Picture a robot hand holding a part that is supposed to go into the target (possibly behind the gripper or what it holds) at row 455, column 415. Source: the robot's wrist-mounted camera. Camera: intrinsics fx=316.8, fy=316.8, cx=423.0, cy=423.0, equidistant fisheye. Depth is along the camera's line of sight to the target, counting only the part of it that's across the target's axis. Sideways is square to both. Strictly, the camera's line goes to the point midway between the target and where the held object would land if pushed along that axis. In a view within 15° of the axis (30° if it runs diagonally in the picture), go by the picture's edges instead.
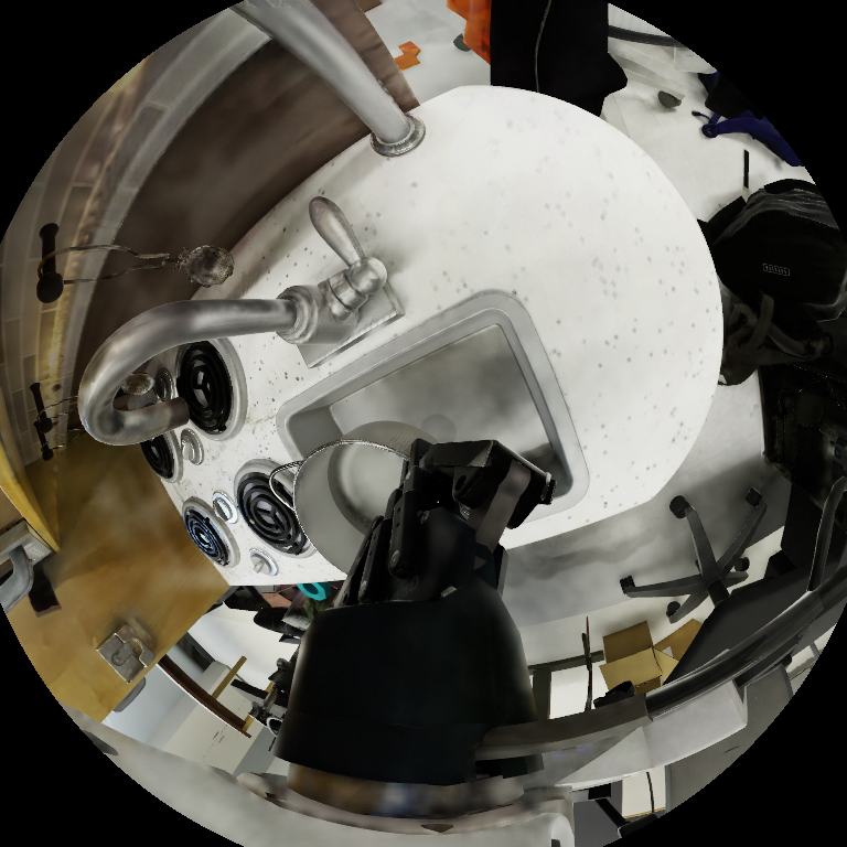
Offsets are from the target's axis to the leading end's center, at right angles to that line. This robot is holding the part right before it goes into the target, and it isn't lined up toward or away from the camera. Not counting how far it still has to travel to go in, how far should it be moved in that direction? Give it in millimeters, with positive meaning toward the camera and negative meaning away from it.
+28 mm

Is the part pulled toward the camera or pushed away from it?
pushed

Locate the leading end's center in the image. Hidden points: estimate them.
(397, 483)

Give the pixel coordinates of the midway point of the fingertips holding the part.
(425, 453)

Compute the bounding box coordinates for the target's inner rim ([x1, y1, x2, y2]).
[280, 302, 576, 550]

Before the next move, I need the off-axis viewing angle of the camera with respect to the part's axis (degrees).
36°

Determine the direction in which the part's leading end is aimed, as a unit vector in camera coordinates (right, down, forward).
[0.25, -0.33, 0.91]

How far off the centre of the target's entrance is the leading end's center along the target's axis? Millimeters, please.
9 mm

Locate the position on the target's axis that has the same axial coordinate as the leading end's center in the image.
(412, 459)

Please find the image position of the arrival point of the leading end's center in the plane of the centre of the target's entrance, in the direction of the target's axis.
(401, 478)

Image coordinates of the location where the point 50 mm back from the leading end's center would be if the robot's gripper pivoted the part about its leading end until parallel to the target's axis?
(375, 516)
